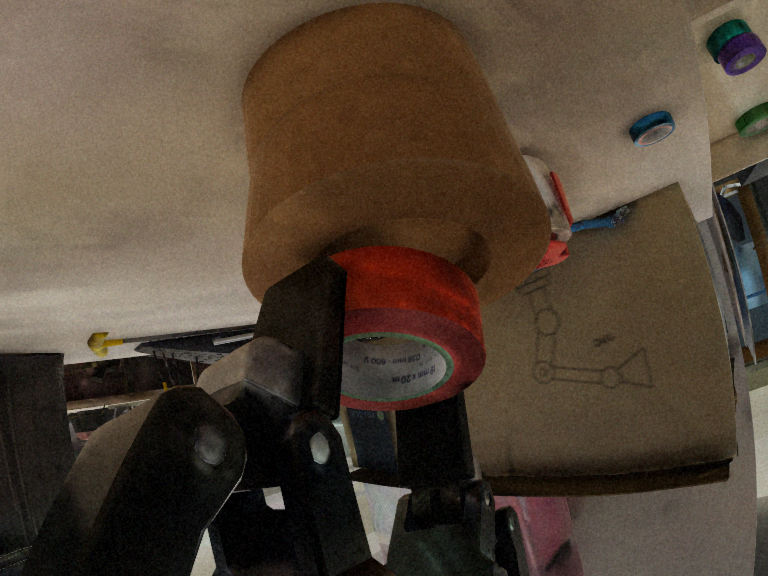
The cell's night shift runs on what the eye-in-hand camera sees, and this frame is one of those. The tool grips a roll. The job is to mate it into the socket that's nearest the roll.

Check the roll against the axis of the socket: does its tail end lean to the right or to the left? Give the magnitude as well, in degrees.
5° left
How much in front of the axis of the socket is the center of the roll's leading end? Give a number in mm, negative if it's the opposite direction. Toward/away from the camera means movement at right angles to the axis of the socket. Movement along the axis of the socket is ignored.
-1.9
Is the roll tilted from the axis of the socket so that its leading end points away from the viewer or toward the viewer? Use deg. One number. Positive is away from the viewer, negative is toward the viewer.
14
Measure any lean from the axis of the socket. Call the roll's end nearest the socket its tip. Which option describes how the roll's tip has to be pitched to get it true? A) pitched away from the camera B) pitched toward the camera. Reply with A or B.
B
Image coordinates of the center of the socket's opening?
(401, 274)
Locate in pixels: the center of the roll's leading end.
(385, 312)
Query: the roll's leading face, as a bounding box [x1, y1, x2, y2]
[291, 243, 478, 360]
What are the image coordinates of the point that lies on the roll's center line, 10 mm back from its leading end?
(385, 342)
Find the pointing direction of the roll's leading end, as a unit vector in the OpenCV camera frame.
[-0.01, -0.75, 0.66]
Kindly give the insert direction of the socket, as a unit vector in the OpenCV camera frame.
[-0.12, -0.87, 0.47]
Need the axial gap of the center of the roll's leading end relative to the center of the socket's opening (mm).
10.2
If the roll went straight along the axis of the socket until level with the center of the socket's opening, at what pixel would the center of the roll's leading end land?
(380, 281)
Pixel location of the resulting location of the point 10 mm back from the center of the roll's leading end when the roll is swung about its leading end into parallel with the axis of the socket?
(389, 345)
